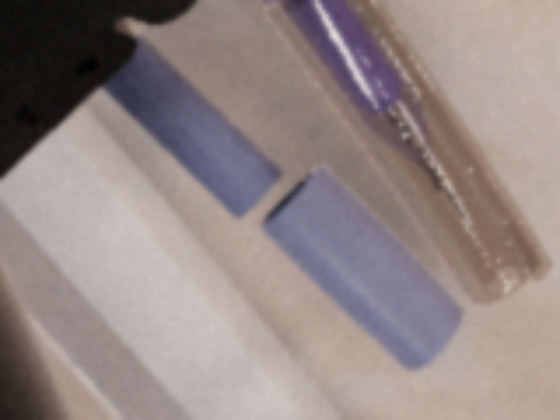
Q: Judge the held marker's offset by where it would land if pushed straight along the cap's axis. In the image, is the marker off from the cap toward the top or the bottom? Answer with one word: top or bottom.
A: bottom
